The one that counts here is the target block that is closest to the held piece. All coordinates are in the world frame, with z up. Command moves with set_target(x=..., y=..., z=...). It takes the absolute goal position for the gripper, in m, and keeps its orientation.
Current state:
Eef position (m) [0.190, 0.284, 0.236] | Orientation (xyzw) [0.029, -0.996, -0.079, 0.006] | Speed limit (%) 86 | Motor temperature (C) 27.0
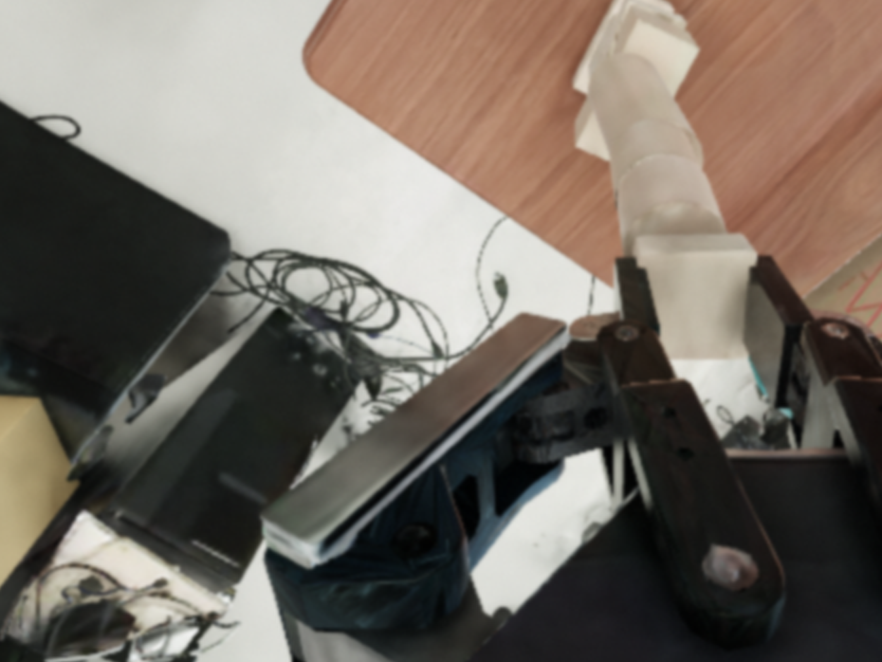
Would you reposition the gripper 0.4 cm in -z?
set_target(x=0.190, y=0.284, z=0.232)
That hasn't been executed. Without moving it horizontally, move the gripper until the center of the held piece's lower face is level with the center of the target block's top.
set_target(x=0.190, y=0.284, z=0.231)
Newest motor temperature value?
27.0 C
